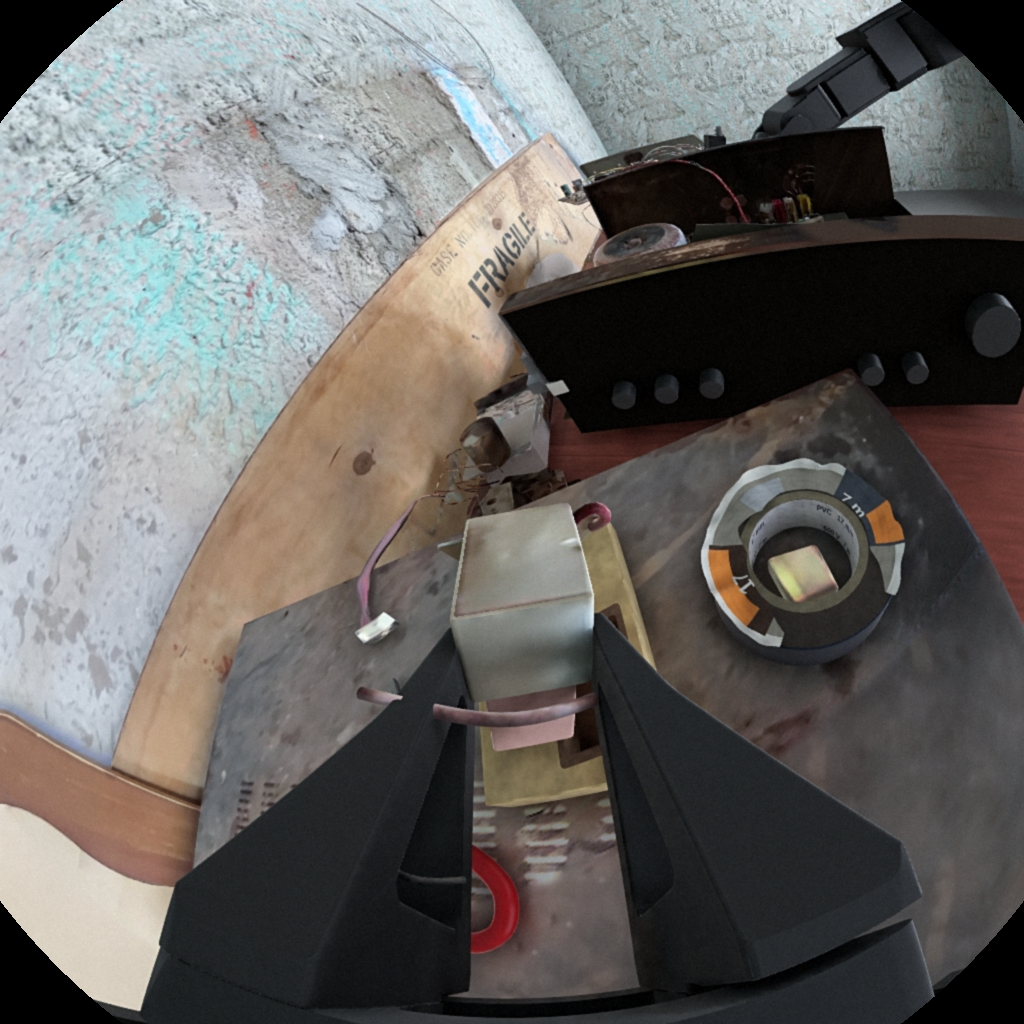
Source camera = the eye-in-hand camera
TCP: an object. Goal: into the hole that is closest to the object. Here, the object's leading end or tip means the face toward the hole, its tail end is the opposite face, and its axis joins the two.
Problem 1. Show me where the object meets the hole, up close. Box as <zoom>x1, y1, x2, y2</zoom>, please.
<zoom>340, 500, 710, 870</zoom>
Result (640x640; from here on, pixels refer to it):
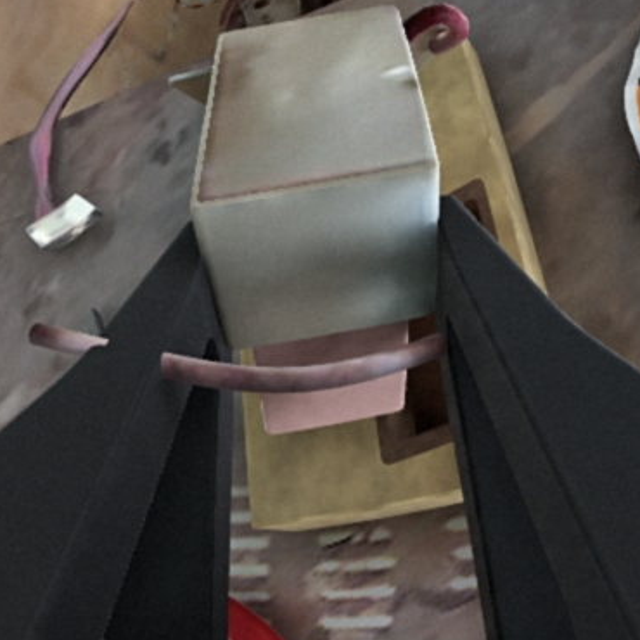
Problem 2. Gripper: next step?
Swing the object's tail end 21° left and 21° down in the image, pivoting on its leading end. Shift the object 15.0 mm right and 3.0 mm up in the image. Then push it straight in.
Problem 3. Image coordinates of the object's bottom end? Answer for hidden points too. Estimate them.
(331, 336)
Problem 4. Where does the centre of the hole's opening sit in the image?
(436, 318)
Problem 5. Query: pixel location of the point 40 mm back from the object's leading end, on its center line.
(305, 148)
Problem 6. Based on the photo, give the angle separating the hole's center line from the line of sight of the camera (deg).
26°
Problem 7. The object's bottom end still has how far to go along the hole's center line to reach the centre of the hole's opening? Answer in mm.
9.8 mm
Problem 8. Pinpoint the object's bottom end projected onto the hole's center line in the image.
(414, 302)
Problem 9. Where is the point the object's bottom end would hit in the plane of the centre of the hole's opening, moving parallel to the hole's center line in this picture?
(357, 349)
